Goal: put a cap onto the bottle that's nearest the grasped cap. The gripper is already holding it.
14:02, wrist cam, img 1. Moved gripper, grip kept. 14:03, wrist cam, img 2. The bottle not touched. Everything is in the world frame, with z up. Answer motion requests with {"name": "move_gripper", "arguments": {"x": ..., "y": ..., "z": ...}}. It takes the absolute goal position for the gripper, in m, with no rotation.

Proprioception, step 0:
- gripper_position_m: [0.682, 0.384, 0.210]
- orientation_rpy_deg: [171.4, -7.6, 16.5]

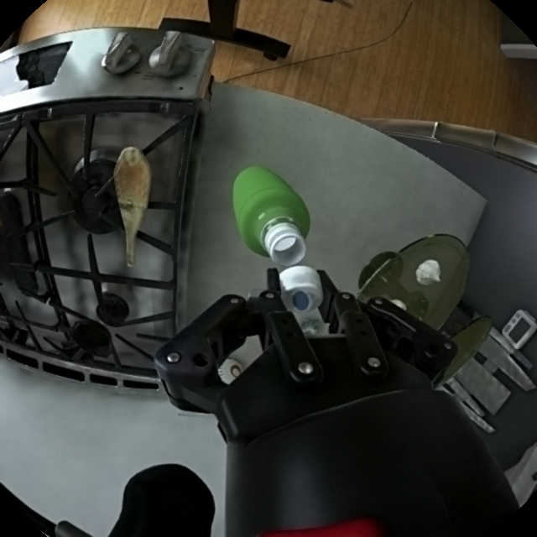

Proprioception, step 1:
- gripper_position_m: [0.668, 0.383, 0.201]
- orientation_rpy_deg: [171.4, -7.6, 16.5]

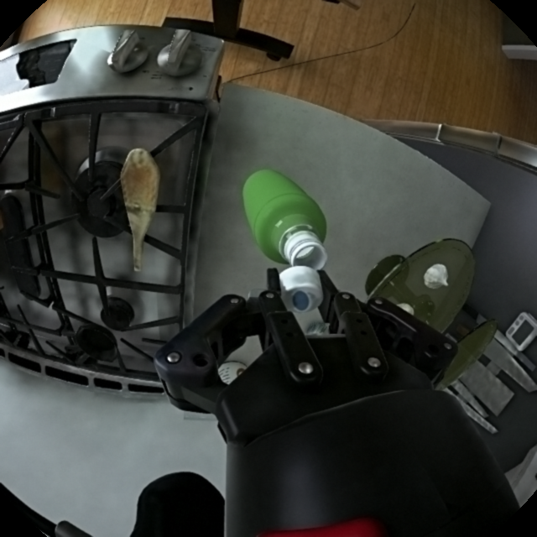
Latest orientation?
[171.4, -7.6, 16.5]

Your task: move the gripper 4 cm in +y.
{"name": "move_gripper", "arguments": {"x": 0.668, "y": 0.423, "z": 0.201}}

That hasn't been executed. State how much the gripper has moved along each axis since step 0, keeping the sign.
[-0.014, -0.001, -0.009]

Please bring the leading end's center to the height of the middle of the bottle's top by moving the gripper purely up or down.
{"name": "move_gripper", "arguments": {"x": 0.668, "y": 0.383, "z": 0.194}}
